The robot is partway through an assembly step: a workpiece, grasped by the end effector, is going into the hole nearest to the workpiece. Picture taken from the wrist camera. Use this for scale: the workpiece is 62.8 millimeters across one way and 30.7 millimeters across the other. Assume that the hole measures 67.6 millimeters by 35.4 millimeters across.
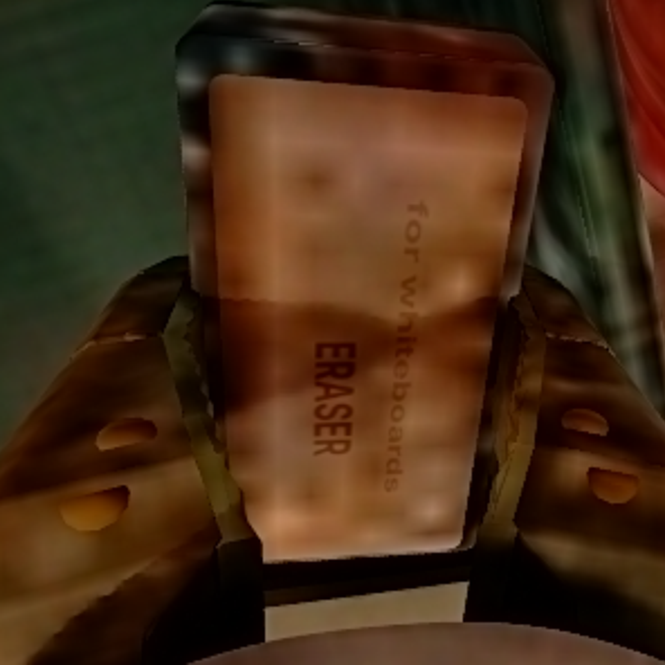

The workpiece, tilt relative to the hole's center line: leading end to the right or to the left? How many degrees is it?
right, 1°
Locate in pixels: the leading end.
(349, 512)
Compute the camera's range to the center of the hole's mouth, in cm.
21.6 cm
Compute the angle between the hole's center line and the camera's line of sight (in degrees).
35°
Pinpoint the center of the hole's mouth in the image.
(354, 507)
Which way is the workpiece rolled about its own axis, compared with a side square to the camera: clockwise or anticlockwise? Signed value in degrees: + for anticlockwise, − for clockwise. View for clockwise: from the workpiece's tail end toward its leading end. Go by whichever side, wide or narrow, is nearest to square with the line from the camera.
3
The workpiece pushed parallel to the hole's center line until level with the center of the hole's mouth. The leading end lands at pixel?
(348, 526)
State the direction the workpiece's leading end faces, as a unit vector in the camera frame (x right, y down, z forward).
[-0.14, 0.87, 0.47]
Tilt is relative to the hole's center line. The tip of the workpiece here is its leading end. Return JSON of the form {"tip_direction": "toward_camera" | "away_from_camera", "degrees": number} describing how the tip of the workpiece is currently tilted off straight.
{"tip_direction": "toward_camera", "degrees": 8}
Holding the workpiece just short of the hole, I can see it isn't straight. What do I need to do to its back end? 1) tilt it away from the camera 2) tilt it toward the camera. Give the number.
2
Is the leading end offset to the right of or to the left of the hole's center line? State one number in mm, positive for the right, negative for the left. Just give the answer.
-1
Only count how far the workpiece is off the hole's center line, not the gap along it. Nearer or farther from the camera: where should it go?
farther
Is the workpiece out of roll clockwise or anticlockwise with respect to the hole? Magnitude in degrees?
clockwise, 3°
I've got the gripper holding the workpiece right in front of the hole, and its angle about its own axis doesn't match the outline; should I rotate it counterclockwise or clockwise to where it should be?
Rotate it 3° counterclockwise.
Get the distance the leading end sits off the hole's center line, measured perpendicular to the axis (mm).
6 mm
